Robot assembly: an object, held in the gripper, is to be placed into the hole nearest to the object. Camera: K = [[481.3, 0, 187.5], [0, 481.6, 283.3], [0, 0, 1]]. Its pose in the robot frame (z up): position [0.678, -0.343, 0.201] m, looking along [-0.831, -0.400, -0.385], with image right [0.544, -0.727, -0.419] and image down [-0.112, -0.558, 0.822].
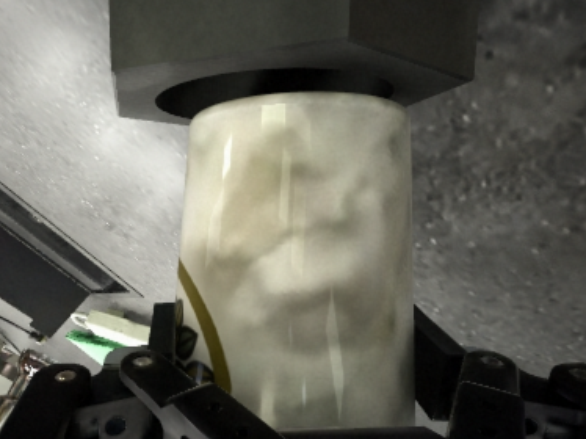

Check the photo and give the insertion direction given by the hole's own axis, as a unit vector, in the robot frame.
[0.23, 0.62, -0.75]
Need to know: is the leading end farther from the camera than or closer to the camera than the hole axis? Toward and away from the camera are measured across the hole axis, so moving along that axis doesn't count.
Closer
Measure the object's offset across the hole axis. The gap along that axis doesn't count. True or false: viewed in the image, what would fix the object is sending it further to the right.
False
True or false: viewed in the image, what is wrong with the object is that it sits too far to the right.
True
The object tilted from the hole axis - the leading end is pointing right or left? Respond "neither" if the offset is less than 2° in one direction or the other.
neither
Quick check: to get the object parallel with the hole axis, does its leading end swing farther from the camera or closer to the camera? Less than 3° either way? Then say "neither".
neither
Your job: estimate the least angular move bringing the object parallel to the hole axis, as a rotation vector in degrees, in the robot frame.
[1, 0, 0]
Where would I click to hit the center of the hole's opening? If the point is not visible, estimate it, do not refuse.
(269, 102)
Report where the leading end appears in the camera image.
(295, 116)
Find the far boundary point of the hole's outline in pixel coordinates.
(271, 122)
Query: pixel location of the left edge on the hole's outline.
(158, 107)
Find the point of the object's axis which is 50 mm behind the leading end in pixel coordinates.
(289, 276)
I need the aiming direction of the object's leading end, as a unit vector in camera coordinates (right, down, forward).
[0.01, -0.99, -0.13]
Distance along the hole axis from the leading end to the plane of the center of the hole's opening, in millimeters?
6.9 mm
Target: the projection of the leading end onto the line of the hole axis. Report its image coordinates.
(269, 123)
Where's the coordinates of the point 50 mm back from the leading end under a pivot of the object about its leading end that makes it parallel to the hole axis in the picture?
(291, 276)
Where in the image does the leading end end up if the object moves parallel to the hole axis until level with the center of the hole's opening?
(295, 93)
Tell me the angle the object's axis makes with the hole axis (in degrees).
1.4°
